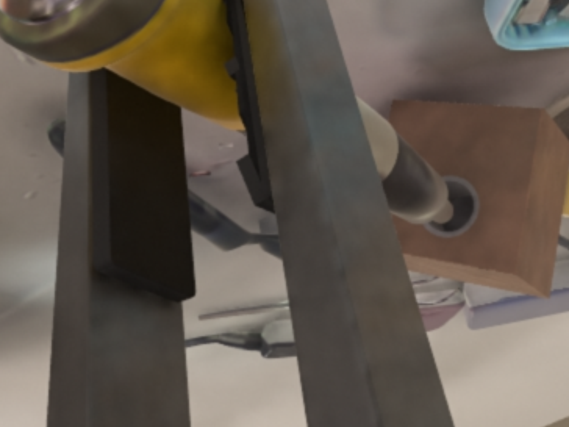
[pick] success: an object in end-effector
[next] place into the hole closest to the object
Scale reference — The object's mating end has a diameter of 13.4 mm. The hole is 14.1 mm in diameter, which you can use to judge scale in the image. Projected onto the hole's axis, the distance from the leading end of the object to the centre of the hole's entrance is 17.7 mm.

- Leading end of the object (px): x=441, y=211
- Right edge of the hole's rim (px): x=473, y=201
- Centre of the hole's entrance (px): x=448, y=206
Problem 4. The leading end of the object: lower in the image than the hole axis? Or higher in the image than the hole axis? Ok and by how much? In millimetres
7 mm lower
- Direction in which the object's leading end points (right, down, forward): [0.57, 0.40, 0.72]
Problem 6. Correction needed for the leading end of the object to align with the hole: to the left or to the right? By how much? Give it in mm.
4 mm left
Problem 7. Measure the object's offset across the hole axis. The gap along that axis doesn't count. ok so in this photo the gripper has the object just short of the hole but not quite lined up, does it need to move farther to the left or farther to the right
farther to the left
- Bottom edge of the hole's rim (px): x=451, y=231
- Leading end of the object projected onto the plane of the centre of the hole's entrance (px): x=466, y=229
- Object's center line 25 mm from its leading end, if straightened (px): x=400, y=180
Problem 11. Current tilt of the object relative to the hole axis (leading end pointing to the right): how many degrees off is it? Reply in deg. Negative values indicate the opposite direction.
1
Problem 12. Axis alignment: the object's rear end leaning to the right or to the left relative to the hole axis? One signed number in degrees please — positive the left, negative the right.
1
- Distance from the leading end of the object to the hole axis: 8 mm
